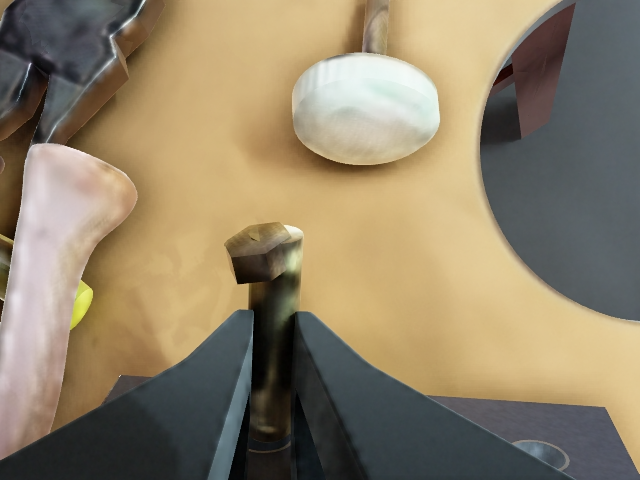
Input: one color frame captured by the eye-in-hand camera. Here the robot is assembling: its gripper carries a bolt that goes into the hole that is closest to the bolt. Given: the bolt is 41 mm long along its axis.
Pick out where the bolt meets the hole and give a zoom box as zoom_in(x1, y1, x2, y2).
zoom_in(150, 250, 360, 460)
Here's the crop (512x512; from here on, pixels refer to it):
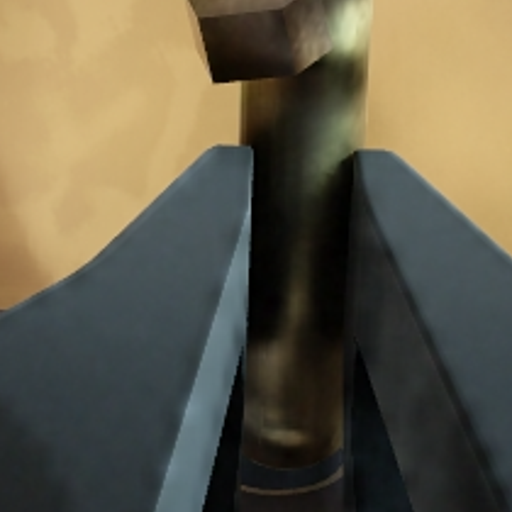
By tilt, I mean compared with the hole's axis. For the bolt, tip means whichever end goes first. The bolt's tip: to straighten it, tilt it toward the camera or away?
Toward, by 5°.
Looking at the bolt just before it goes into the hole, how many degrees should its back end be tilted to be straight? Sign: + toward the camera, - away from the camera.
-5°
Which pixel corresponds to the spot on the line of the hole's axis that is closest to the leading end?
[277, 444]
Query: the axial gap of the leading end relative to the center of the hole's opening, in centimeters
0.1
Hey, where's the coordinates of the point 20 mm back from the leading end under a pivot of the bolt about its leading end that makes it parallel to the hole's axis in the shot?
[289, 206]
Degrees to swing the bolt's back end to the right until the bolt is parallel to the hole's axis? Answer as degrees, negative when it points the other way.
-1
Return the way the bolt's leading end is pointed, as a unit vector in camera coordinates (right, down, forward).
[-0.05, 0.91, 0.42]
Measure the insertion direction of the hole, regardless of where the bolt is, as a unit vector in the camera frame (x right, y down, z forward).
[-0.03, 0.94, 0.34]
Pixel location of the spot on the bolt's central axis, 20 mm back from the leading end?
[291, 218]
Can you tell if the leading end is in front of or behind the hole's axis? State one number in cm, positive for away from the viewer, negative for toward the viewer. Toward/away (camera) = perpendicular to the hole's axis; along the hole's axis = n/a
0.0
